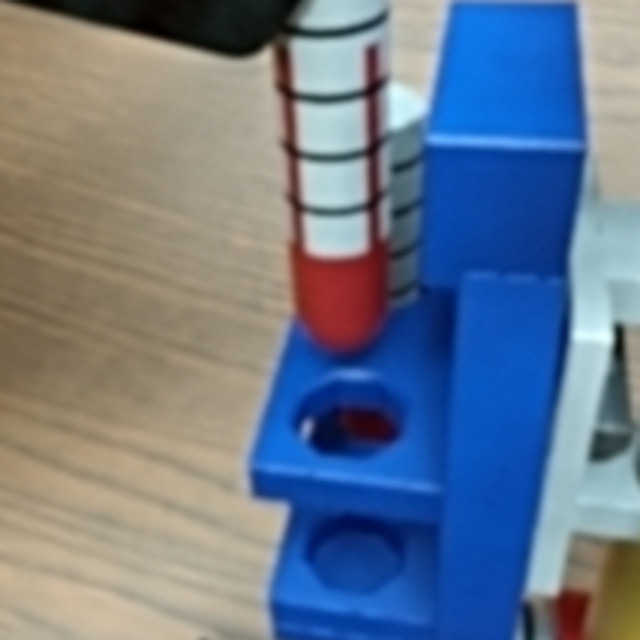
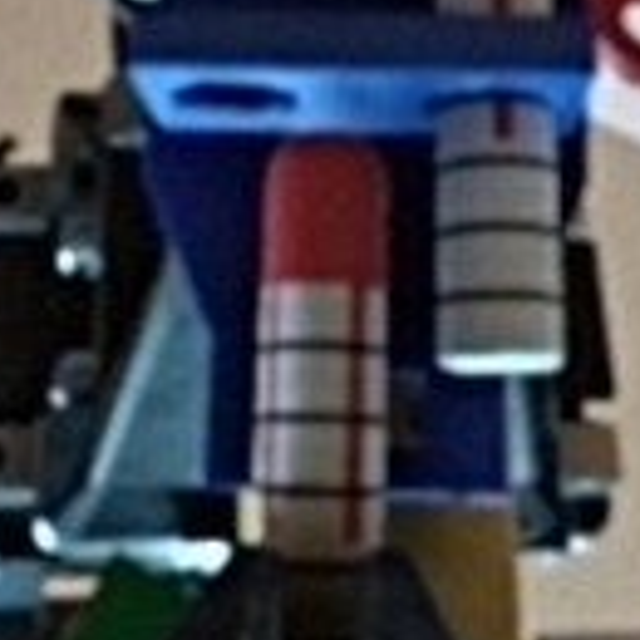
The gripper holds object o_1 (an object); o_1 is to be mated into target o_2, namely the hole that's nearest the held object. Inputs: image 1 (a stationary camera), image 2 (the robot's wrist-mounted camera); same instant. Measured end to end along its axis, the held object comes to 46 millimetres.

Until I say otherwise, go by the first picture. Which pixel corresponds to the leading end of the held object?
(342, 328)
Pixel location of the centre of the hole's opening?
(349, 412)
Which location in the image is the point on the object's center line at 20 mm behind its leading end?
(334, 144)
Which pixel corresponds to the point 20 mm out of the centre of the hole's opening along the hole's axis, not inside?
(345, 234)
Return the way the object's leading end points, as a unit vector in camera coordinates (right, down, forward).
[0.08, 0.77, 0.63]
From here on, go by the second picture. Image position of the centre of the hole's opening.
(237, 98)
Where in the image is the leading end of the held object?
(328, 137)
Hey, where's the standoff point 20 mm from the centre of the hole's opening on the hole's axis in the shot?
(227, 352)
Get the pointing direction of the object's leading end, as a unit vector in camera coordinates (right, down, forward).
[0.03, -0.97, 0.26]
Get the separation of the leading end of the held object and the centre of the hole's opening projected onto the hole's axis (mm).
3.6 mm
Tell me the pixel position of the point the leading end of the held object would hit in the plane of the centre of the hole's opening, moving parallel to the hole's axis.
(329, 93)
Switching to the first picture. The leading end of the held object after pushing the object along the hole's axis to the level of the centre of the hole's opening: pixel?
(342, 355)
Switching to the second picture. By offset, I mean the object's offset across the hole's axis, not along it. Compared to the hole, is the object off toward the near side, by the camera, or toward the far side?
Toward the near side, 2.5 mm.
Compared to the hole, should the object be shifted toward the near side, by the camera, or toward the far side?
Toward the far side, 2.5 mm.
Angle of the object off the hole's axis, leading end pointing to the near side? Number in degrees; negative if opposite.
0
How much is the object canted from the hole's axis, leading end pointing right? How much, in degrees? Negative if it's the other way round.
0
